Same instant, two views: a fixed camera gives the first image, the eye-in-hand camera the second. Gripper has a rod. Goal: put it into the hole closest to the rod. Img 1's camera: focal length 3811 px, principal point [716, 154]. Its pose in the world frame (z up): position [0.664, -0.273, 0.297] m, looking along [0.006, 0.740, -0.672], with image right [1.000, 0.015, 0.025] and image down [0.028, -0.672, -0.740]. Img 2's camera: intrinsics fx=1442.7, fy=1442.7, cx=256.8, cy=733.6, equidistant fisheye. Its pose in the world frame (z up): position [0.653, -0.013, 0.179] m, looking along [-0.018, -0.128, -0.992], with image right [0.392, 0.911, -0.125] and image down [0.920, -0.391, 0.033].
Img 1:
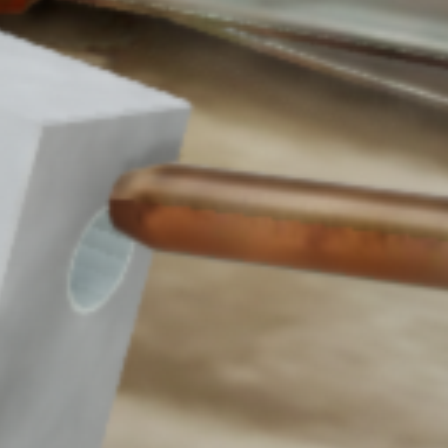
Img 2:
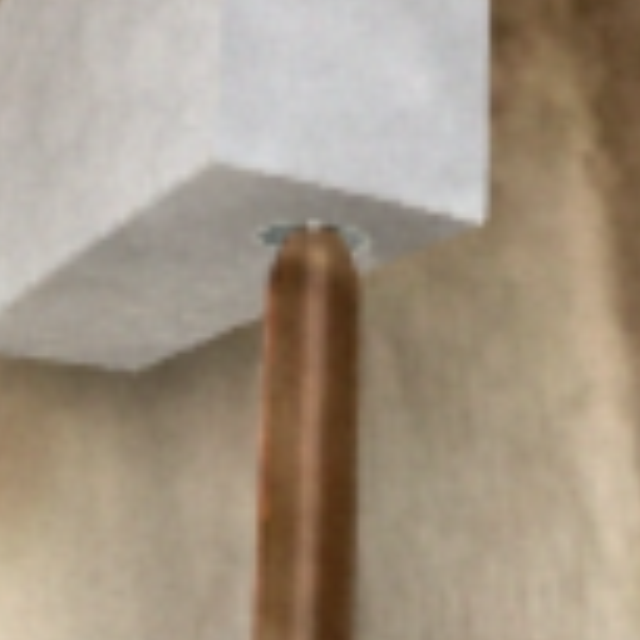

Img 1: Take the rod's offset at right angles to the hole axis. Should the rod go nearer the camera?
No
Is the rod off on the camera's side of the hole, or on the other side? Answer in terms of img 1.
the camera's side
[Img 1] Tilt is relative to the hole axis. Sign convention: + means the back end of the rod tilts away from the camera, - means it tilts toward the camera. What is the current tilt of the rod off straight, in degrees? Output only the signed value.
-10
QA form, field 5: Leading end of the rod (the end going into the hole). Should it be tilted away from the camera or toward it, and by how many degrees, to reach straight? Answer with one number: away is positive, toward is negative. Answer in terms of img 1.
-10°
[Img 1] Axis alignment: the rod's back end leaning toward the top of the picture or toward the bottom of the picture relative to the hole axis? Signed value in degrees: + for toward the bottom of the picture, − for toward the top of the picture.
-11
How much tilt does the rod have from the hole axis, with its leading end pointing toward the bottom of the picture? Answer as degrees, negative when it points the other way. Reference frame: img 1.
11
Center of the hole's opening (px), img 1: [102, 257]
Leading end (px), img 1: [127, 203]
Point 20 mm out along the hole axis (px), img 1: [277, 325]
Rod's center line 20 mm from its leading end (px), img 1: [302, 225]
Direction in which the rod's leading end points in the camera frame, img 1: [-0.89, -0.10, 0.45]
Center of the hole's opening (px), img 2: [312, 239]
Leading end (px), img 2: [314, 245]
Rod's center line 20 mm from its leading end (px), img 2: [309, 434]
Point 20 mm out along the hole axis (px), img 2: [302, 432]
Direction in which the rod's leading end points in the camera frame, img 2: [0.04, -0.98, 0.22]
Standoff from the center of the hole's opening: 3.0 mm
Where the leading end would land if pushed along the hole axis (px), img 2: [316, 215]
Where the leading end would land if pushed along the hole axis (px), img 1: [101, 192]
